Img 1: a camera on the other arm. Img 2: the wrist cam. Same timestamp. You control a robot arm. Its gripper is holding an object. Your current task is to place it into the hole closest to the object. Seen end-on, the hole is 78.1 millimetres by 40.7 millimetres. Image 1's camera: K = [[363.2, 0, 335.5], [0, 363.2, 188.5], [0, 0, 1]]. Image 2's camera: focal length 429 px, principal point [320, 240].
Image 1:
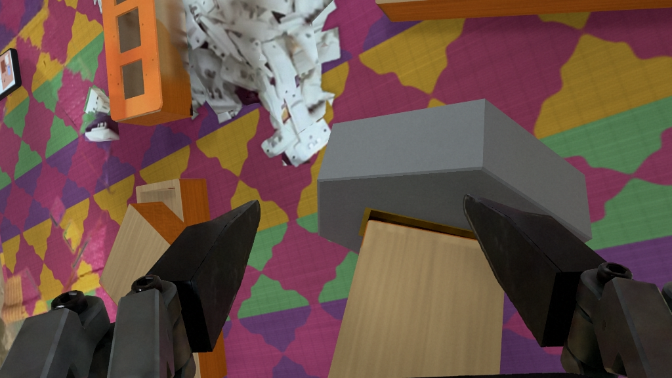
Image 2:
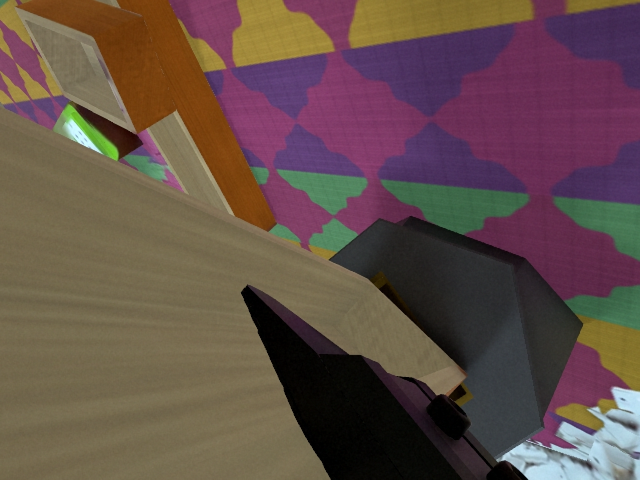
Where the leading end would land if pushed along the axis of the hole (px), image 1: [431, 238]
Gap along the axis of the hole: 4 mm
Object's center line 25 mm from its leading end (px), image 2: [379, 348]
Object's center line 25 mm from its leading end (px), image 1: [424, 284]
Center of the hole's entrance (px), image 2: [393, 351]
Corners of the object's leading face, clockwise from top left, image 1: [368, 218], [506, 245], [489, 267], [371, 243]
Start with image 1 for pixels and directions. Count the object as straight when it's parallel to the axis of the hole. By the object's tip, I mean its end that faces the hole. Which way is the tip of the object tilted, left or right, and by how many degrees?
Right, 2.8 degrees
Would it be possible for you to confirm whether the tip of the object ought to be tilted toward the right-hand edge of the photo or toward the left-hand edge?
It ought to be tilted toward the left-hand edge.
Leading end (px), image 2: [390, 348]
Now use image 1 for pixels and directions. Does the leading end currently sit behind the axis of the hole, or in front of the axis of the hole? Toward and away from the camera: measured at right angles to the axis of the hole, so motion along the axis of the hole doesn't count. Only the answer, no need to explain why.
Behind
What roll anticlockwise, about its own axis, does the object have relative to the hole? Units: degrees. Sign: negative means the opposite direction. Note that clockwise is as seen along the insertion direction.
10.3
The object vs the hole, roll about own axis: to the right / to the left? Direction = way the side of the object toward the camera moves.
Left
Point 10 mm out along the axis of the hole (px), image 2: [387, 351]
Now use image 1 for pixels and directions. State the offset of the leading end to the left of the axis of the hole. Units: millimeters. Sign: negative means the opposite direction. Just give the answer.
-1
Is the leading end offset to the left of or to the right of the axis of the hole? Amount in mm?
Right, 1 mm
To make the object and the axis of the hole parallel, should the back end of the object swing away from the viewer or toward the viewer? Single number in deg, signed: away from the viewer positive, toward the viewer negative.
-0.3
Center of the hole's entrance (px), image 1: [429, 237]
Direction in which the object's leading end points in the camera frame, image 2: [0.39, 0.22, 0.89]
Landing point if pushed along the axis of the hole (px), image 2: [392, 348]
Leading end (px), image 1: [431, 244]
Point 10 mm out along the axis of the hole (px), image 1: [428, 252]
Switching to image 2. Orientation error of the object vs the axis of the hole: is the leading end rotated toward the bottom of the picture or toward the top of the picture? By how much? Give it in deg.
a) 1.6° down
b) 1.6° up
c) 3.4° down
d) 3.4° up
b
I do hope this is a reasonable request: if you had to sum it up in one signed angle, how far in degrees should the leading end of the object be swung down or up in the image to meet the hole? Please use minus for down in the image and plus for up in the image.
-1.6°
